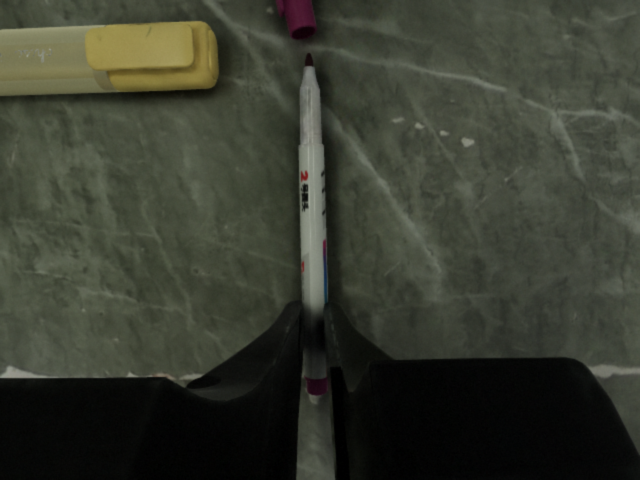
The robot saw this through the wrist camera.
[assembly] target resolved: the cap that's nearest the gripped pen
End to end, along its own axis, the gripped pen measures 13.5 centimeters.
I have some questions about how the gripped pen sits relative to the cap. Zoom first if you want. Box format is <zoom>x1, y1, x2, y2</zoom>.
<zoom>240, 0, 380, 140</zoom>
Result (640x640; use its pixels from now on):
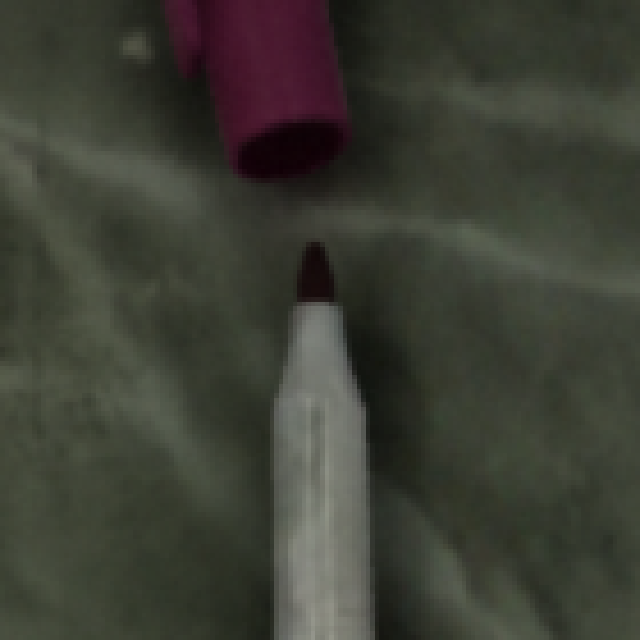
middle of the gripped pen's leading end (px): [314, 243]
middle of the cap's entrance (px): [290, 150]
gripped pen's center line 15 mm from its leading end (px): [319, 425]
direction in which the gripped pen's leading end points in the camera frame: [-0.02, -1.00, -0.08]
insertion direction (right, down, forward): [-0.22, -0.97, -0.11]
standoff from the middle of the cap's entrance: 8.4 mm
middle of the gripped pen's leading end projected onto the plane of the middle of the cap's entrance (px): [291, 139]
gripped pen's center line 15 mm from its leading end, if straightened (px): [354, 423]

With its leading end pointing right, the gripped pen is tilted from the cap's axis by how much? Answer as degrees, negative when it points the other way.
11

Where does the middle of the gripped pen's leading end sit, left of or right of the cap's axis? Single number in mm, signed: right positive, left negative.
0.3

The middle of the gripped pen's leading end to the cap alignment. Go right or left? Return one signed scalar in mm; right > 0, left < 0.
-0.3

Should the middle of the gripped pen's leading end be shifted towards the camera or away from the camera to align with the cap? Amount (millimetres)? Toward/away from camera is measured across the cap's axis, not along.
1.9 mm away

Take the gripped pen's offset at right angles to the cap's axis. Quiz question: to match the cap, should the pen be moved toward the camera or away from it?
Away from it
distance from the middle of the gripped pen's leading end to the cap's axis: 1.9 mm
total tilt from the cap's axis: 12 deg
